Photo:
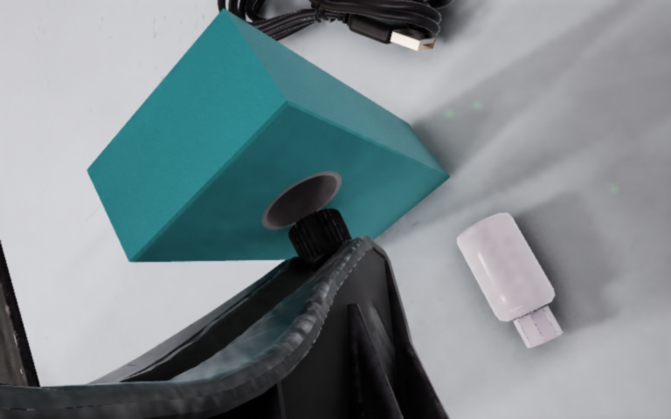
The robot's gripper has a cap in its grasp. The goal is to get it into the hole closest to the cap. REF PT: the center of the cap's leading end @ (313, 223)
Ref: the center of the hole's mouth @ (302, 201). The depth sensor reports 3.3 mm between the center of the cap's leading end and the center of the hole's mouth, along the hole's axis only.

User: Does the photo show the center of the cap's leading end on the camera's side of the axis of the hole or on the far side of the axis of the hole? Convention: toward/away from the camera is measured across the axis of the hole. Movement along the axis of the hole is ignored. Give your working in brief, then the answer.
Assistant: Leading end at (313, 223), hole at (302, 201)
Gap along the axis ≈ 3.3 mm
Pushed straight in, it lands at (307, 214)
Its miss has a component of 13.0 px away from the camera
Scale that way ≈ 1.39 px/mm
Offset = 13.0 / 1.39 = 9.4 mm
=> Far side
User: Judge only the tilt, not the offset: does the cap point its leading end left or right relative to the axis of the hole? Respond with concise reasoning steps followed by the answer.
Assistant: Leading end at (313, 223)
10 mm back along its center line: (328, 253)
If it were straight, that would be at (331, 251)
The difference has a component of 3.9 px left
At about 3.64 px/mm, that's 3.9 / 3.64 = 1.1 mm
Its rear end leans asin(1.1 / 10) = 6° that way, so its leading end points right
=> Right
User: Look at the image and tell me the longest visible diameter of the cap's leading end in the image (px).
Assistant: 56 px
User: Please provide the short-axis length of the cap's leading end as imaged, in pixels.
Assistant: 21 px
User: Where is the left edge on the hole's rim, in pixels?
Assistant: (268, 223)
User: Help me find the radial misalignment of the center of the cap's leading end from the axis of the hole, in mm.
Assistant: 9.4 mm
